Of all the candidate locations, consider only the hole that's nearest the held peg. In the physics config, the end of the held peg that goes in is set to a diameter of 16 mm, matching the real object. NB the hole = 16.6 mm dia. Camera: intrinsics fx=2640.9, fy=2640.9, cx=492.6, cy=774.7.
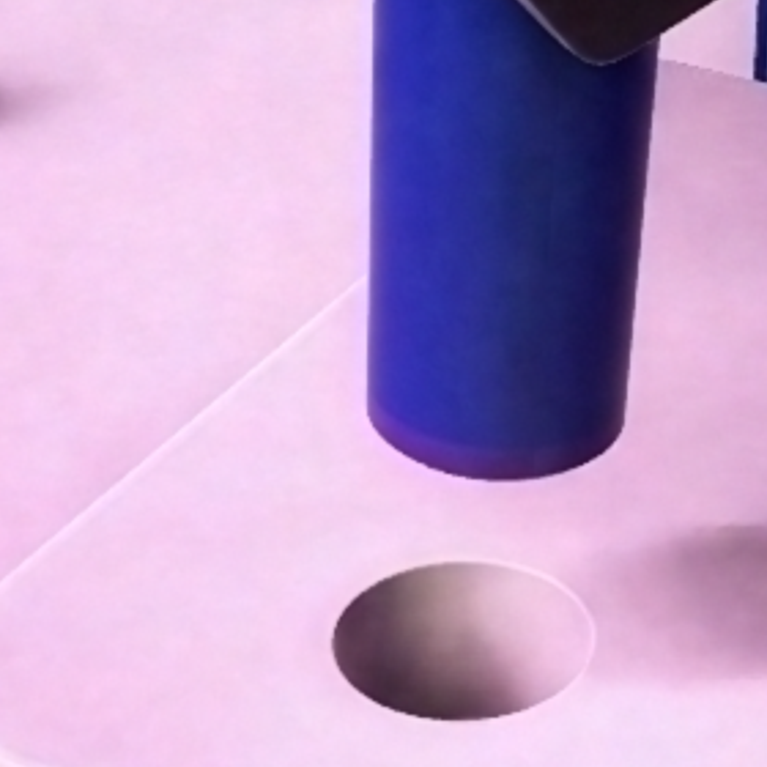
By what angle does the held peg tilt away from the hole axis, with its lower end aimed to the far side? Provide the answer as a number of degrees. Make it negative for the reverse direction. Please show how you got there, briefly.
If it were straight, the held peg would be seen about 57° from end-on
It's seen about 58° from end-on
Its top leans 58 - 57 = 1° to the far side, so its lower end points to the near side
Answer: -1

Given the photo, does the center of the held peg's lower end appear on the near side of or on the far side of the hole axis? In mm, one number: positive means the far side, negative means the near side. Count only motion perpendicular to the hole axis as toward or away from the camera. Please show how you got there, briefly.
Lower end at [495, 414], hole at [462, 636]
Gap along the axis ≈ 16.1 mm
Pushed straight in, it lands at [500, 622]
Its miss has a component of 13.0 px to the far side
Scale that way ≈ 9.35 px/mm
Offset = 13.0 / 9.35 = 1.4 mm
Answer: +1.4

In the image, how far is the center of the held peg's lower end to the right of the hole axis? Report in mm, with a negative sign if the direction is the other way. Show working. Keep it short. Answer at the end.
Lower end at [495, 414], hole at [462, 636]
Gap along the axis ≈ 16.1 mm
Pushed straight in, it lands at [500, 622]
Its miss has a component of 38.0 px right
Scale that way ≈ 15.29 px/mm
Offset = 38.0 / 15.29 = 2.5 mm
Answer: +2.5

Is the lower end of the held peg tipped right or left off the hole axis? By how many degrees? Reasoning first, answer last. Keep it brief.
Lower end at [495, 414]
20 mm back along its center line: [512, 113]
If it were straight, that would be at [488, 115]
The difference has a component of 24.8 px right
At about 17.63 px/mm, that's 24.8 / 17.63 = 1.4 mm
Its top leans asin(1.4 / 20) = 4° that way, so its lower end points left
Answer: Left, 4°

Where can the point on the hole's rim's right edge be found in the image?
[592, 632]

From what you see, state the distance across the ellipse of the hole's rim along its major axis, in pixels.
256 px

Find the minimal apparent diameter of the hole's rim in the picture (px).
157 px

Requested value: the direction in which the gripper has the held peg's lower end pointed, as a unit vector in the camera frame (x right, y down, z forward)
[-0.05, 0.77, 0.64]
